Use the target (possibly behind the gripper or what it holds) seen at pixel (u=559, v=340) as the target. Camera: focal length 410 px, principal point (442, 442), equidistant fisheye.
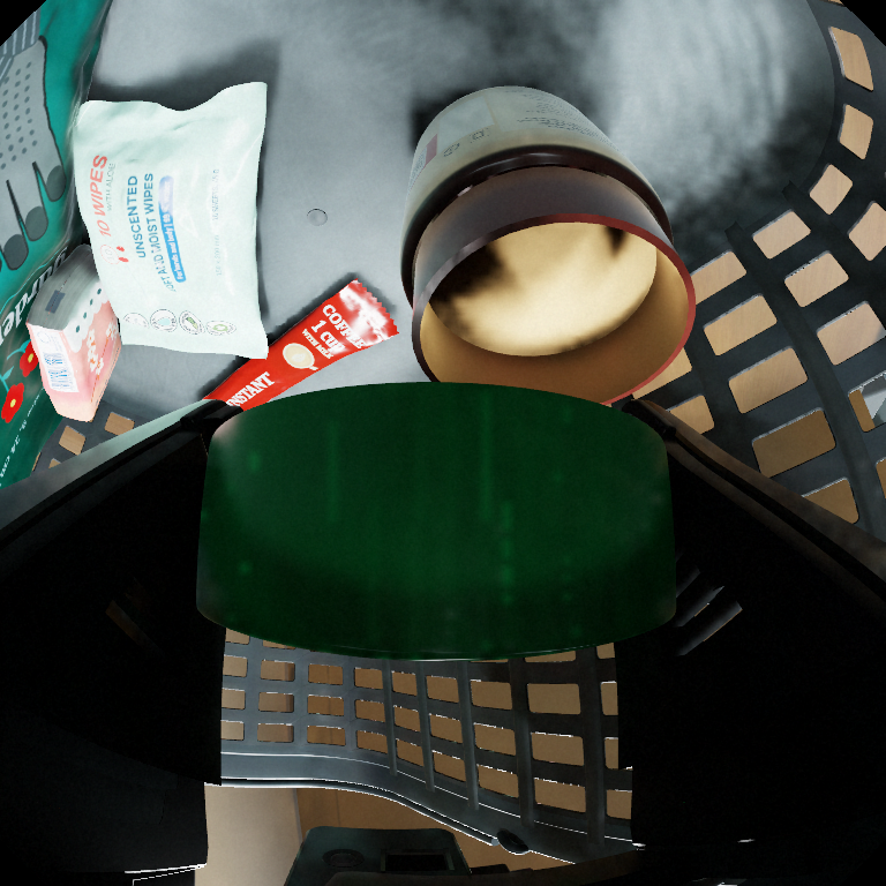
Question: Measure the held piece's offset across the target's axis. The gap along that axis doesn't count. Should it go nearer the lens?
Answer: No

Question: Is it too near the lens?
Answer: Yes

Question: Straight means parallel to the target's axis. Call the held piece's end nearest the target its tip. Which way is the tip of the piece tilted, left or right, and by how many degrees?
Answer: Right, 3 degrees

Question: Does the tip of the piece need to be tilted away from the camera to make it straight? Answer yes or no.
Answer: yes

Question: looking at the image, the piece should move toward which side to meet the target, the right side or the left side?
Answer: the right side

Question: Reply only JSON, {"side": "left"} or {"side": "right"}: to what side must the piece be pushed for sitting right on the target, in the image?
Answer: {"side": "right"}
